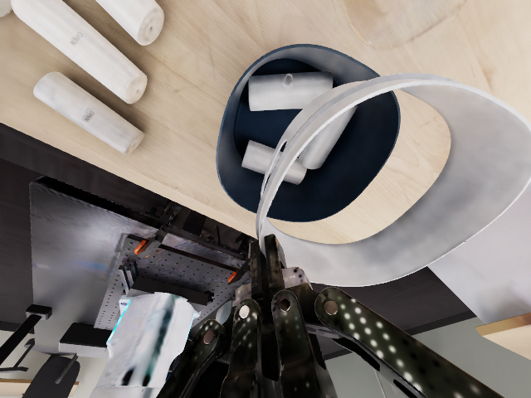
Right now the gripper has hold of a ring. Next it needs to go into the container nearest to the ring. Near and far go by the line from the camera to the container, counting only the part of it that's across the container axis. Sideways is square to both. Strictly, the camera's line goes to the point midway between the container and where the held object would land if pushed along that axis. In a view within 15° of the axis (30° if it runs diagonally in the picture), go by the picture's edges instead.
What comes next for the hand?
Shift the ring 18 mm left and 30 mm towards the camera. Then guide it straight in.
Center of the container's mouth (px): x=302, y=160
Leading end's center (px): x=347, y=187
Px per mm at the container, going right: 1.3
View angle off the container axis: 28°
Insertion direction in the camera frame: [-0.03, -0.60, 0.80]
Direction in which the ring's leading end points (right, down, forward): [-0.04, -0.59, 0.81]
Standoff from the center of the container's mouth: 20 mm
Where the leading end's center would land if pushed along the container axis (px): x=337, y=174
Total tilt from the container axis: 1°
